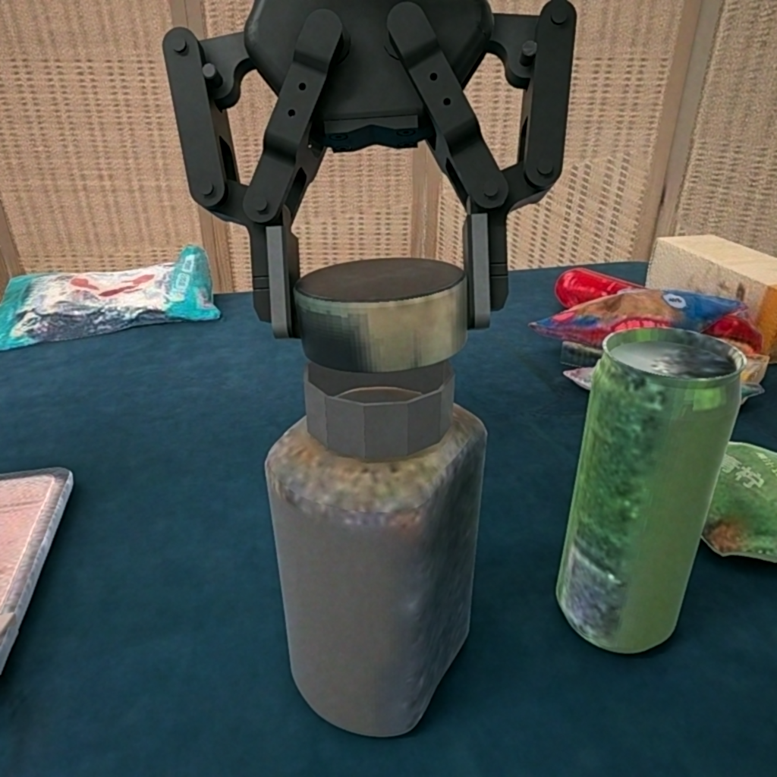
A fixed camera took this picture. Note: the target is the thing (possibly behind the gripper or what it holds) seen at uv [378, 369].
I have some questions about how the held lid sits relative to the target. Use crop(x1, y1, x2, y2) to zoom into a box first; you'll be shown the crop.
crop(240, 180, 560, 500)
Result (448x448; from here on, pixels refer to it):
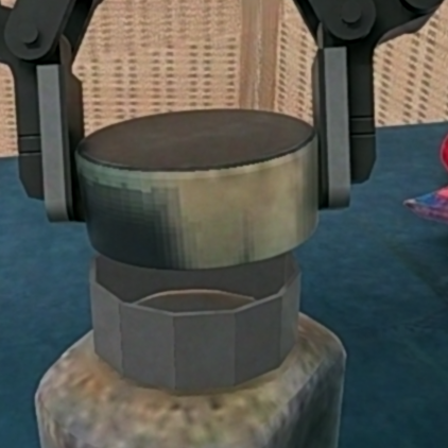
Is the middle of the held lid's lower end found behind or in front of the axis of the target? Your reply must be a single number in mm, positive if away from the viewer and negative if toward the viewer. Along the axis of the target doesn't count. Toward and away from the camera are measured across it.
9.8
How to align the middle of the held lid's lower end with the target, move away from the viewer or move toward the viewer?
toward
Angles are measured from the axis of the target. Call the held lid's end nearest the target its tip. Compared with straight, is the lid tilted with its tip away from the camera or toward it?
It's tilted with its tip toward the camera.
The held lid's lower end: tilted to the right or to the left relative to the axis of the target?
right
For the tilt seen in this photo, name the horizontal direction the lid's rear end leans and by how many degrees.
Left, 4°
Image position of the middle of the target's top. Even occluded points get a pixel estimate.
(194, 264)
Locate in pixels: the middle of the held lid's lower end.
(202, 225)
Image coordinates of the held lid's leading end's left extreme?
(88, 233)
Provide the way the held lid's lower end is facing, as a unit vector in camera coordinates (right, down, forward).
[0.07, 0.91, 0.42]
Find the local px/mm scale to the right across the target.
3.9
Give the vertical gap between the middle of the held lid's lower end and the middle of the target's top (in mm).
6.9
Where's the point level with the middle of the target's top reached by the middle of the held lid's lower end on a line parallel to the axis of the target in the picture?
(202, 248)
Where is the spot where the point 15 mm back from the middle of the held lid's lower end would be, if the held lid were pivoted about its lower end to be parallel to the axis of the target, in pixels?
(202, 171)
